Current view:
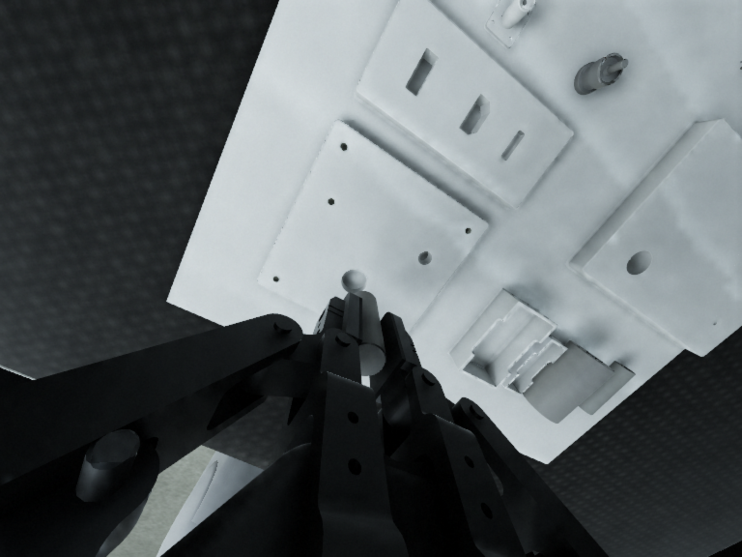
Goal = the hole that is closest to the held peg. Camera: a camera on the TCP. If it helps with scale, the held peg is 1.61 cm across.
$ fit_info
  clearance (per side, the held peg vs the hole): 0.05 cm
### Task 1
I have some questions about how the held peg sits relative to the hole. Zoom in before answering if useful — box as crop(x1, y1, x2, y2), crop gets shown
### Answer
crop(290, 240, 440, 390)
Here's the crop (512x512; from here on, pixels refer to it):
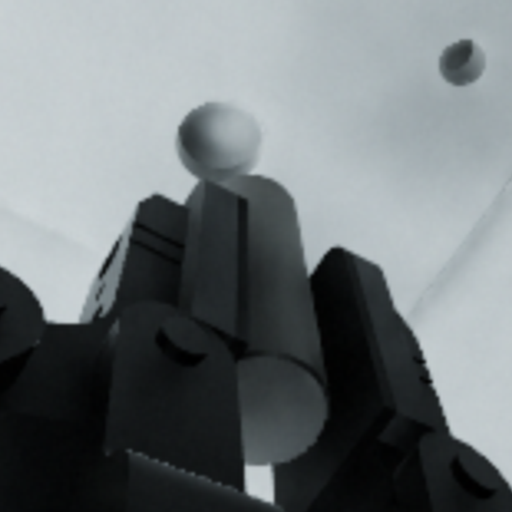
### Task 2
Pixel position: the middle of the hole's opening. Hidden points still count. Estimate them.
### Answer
(220, 143)
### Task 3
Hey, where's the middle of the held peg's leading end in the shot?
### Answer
(248, 217)
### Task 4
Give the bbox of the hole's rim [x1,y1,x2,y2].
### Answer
[176, 102, 264, 183]
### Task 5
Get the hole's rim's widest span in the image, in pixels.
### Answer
88
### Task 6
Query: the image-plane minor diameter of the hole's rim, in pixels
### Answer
81
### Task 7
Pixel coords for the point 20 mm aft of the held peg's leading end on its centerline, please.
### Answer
(252, 279)
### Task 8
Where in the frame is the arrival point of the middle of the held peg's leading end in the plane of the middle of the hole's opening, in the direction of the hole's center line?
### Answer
(244, 151)
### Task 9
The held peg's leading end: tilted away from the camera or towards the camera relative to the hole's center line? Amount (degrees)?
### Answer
0°
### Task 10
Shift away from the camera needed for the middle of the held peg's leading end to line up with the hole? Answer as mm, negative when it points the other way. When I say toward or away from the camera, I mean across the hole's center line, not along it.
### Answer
-2
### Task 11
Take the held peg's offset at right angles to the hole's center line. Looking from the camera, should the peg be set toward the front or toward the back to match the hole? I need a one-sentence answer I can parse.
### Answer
It should be set toward the front.
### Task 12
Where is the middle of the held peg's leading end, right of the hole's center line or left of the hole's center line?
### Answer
Right
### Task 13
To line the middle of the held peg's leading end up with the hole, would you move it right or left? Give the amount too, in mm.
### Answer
5 mm left
